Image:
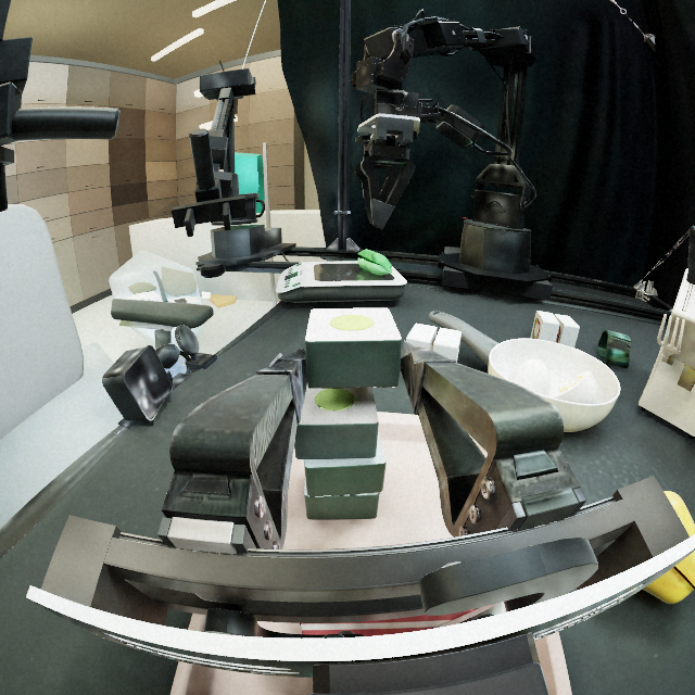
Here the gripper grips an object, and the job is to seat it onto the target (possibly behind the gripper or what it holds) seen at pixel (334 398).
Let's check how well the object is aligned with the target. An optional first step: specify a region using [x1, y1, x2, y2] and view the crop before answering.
[270, 300, 470, 500]
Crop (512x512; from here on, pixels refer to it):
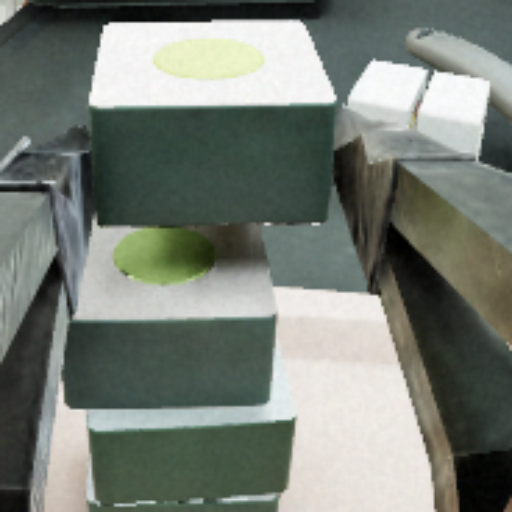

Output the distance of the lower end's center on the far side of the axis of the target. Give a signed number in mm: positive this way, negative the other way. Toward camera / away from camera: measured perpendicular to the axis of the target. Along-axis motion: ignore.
3.5

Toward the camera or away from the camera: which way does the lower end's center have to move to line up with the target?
Toward

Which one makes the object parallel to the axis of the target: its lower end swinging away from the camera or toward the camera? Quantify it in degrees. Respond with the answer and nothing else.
Away, 1°
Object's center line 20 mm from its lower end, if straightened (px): (210, 65)

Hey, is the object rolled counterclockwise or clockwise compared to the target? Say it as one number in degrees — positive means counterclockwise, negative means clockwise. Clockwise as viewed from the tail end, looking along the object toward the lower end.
-1
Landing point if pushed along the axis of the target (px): (207, 242)
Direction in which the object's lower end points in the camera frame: [0.00, 0.90, 0.43]
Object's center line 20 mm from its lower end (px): (208, 64)
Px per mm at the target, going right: 5.6
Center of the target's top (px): (164, 252)
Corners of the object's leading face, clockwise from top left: (108, 127), (298, 124), (330, 225), (95, 230)
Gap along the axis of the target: 14.6 mm
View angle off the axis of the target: 56°
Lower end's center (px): (208, 171)
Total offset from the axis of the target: 8.4 mm
